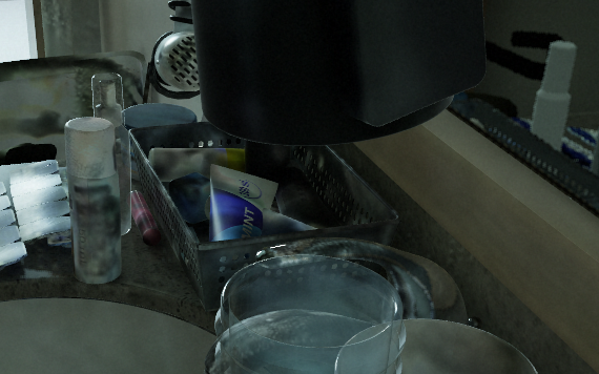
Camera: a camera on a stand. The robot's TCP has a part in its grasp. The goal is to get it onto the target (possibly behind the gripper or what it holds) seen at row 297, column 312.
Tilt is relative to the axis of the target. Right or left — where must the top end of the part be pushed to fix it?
It must be pushed to the right.

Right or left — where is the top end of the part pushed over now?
It is pushed over to the left.

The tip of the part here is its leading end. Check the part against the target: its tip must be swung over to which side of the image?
Left
